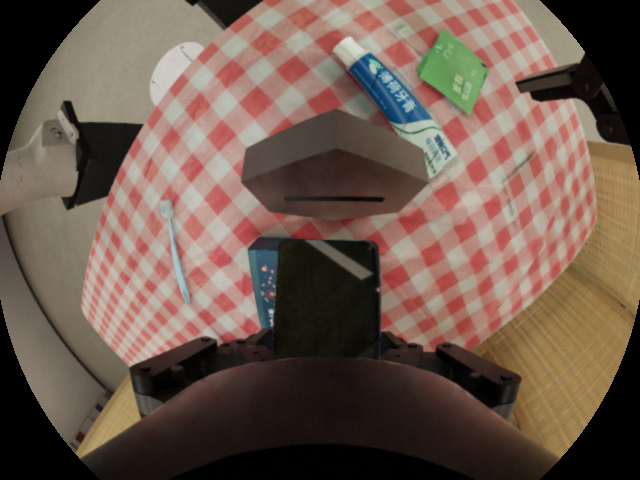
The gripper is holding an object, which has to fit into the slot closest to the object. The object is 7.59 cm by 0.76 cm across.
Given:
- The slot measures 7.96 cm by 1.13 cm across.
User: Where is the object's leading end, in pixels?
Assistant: (328, 240)
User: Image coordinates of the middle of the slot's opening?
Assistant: (334, 198)
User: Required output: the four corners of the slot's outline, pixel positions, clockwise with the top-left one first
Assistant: (283, 196), (386, 197), (383, 202), (286, 201)
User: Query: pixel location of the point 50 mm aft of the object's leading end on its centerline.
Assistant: (327, 307)
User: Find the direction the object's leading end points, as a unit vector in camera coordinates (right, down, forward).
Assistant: [0.03, -0.93, 0.37]
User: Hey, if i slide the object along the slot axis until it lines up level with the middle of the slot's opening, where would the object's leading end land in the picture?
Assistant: (328, 198)
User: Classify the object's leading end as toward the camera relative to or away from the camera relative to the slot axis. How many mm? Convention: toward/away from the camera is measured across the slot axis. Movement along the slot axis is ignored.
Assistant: Can't tell exactly from this view: somewhere between 6.0 mm toward and 5.0 mm away. I'd look again from closer, or from another side.
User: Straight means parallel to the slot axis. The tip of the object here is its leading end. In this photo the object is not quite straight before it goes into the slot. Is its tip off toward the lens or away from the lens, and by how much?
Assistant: Away from the lens, 13°
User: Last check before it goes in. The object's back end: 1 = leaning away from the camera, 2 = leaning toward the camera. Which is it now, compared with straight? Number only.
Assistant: 2
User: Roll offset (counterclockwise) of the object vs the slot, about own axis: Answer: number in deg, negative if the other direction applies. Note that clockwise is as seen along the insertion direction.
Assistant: -1
